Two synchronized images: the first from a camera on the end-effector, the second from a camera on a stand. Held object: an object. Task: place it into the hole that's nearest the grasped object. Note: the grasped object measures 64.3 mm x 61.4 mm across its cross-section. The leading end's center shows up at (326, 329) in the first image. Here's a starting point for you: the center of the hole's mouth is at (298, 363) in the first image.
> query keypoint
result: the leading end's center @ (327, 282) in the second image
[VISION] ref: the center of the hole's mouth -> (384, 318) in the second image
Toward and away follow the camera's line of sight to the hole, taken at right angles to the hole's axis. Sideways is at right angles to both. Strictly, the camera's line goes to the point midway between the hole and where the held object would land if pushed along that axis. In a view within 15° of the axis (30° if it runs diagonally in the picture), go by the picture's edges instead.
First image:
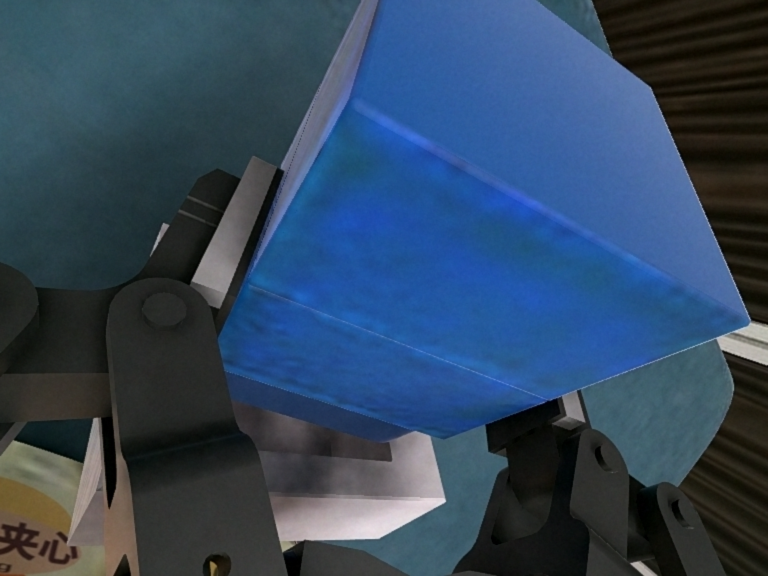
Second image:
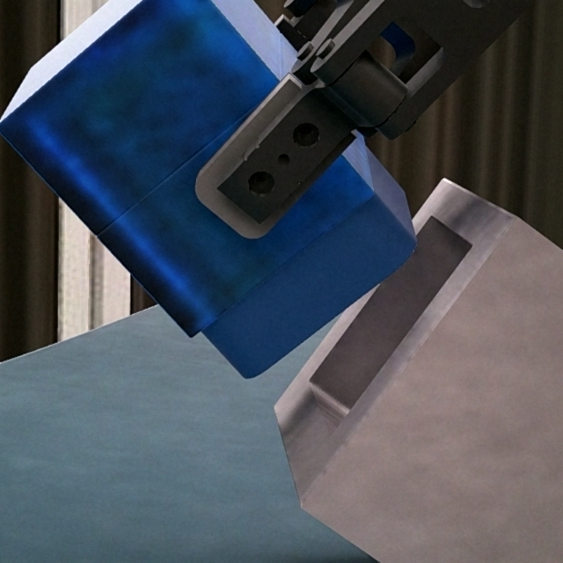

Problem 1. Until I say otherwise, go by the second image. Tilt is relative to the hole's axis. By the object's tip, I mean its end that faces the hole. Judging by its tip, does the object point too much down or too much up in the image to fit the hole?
down
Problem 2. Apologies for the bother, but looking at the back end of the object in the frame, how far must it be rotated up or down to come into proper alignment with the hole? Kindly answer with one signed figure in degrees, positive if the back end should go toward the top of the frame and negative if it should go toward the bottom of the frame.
-12°
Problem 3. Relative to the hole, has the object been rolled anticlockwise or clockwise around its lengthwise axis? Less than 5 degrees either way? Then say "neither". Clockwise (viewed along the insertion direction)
Clockwise
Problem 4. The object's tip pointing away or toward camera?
away
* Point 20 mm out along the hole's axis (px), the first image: (327, 329)
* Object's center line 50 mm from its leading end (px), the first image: (411, 243)
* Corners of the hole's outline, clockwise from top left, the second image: (431, 214), (473, 244), (330, 436), (308, 380)
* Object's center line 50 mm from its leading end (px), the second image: (209, 148)
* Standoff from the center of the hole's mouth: 1.89 cm
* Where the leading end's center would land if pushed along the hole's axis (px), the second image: (381, 320)
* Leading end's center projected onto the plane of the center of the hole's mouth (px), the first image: (299, 360)
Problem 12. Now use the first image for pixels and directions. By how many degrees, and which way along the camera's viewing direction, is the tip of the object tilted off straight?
14° away from the camera
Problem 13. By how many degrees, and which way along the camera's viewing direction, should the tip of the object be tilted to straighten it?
14° toward the camera
